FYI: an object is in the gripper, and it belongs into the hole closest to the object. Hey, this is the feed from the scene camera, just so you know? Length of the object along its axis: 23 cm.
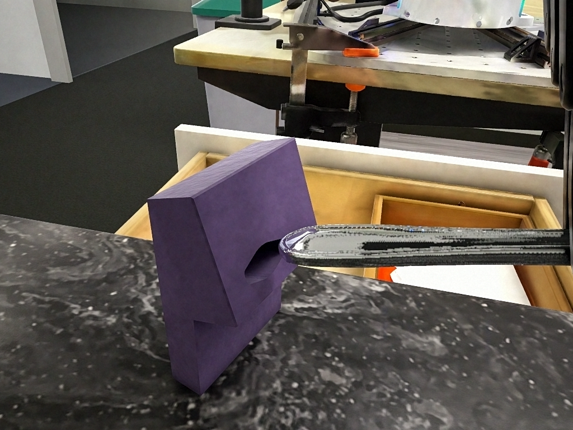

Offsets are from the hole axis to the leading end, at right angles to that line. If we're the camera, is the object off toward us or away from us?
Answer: toward us
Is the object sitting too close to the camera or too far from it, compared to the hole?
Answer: Too close
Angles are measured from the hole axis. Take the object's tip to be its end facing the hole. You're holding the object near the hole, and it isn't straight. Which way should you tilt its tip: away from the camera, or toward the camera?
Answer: away
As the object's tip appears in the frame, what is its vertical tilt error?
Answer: Tip tilted down
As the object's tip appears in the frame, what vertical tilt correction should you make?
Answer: Tip tilted up
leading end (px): (281, 244)
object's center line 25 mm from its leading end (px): (359, 243)
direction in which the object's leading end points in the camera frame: [-0.89, 0.04, 0.45]
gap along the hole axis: 6.9 mm
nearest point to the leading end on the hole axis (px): (283, 261)
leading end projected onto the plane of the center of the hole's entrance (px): (263, 243)
